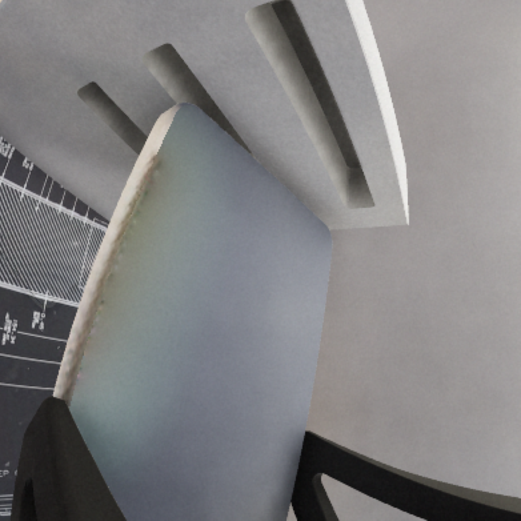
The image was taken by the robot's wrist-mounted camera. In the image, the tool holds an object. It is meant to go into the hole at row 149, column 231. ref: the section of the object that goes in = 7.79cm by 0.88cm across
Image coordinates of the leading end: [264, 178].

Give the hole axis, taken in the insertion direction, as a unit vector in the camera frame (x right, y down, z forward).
[0.17, -0.85, 0.51]

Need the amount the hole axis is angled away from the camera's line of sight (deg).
52.8 deg

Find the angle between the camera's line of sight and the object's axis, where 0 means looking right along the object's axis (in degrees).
55.9 deg

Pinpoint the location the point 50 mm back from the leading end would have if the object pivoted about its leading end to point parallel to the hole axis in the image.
[229, 338]

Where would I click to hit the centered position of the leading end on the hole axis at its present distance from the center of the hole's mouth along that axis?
[228, 159]

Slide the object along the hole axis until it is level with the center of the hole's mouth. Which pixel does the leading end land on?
[267, 167]

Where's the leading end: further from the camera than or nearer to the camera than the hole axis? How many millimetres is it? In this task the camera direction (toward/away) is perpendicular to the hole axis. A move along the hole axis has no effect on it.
Further, 5 mm

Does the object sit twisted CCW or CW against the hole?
It sits twisted 12.3° CCW.

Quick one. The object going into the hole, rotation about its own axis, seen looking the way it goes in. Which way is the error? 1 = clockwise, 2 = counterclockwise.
2

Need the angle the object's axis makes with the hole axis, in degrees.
0.8 deg
